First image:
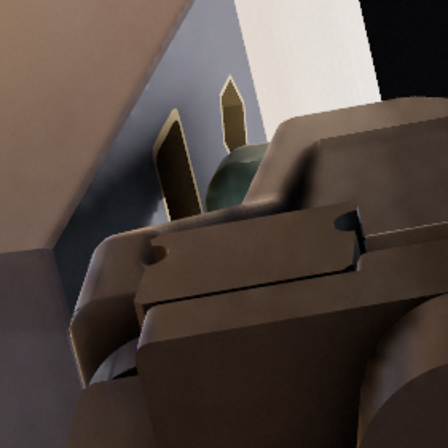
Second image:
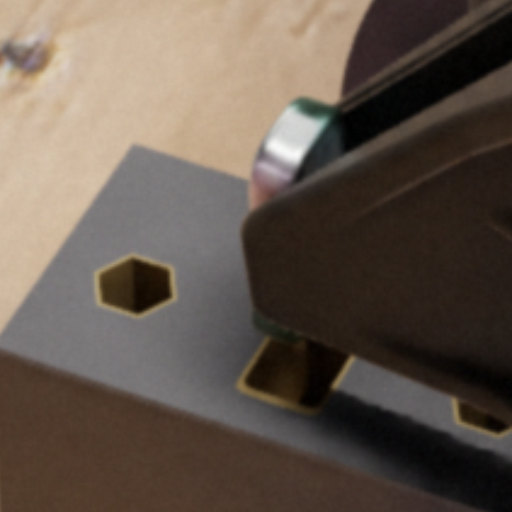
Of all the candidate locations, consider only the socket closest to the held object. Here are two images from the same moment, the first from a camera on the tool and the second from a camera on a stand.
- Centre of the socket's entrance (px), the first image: (187, 221)
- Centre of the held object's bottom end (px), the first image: (215, 225)
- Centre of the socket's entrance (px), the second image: (312, 344)
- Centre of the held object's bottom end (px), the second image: (299, 315)
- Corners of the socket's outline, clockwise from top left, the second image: (308, 279), (383, 304), (316, 410), (240, 385)
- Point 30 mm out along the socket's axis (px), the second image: (313, 119)
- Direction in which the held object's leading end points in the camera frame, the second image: [-0.01, 0.69, 0.72]
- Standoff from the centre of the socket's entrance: 0.15 cm
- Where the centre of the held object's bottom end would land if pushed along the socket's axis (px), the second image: (298, 325)
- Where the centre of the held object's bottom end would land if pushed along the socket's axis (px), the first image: (198, 227)

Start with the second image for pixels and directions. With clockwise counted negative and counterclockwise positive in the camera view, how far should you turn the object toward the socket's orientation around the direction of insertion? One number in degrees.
+2.2°

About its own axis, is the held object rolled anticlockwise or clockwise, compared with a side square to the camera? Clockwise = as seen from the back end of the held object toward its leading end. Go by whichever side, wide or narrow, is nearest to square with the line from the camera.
Clockwise

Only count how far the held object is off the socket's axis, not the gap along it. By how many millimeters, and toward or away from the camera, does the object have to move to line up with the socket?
2.5 mm toward the camera.

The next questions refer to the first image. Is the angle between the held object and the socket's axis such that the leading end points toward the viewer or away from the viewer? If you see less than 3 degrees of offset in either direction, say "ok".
ok
